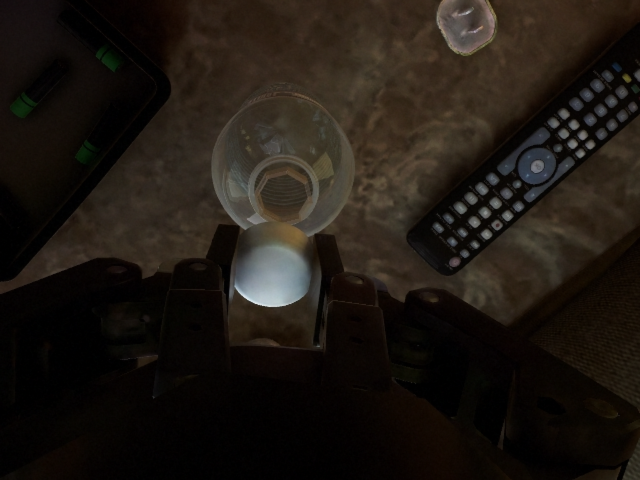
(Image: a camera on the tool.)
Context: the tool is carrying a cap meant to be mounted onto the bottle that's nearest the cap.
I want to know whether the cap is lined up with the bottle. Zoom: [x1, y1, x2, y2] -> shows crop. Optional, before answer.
[200, 100, 380, 280]
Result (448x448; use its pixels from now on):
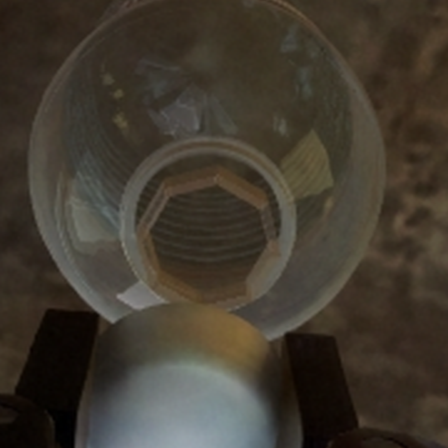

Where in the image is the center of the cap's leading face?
[183, 389]

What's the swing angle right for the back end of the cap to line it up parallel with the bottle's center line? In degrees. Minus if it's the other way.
1

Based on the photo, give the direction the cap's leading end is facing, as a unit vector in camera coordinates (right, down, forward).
[-0.03, -0.54, 0.84]

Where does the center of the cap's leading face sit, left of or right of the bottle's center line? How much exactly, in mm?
3.1 mm left

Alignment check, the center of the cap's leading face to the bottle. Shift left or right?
Right

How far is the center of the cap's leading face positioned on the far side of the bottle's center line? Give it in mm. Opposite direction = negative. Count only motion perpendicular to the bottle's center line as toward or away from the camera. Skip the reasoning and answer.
11.2

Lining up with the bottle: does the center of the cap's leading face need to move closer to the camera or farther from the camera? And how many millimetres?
11.2 mm closer

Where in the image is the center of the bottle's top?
[208, 246]

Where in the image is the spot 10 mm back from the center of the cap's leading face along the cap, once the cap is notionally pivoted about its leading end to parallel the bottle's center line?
[182, 417]

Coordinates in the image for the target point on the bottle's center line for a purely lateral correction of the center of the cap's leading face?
[209, 307]

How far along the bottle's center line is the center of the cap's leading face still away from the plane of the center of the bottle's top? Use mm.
Can't tell exactly when looking along the axis: about 18 to 41 mm. A look from the side would settle it.

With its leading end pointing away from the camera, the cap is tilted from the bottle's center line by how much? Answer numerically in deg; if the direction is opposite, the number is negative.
-14

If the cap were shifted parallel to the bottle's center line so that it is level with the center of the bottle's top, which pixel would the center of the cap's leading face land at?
[186, 318]
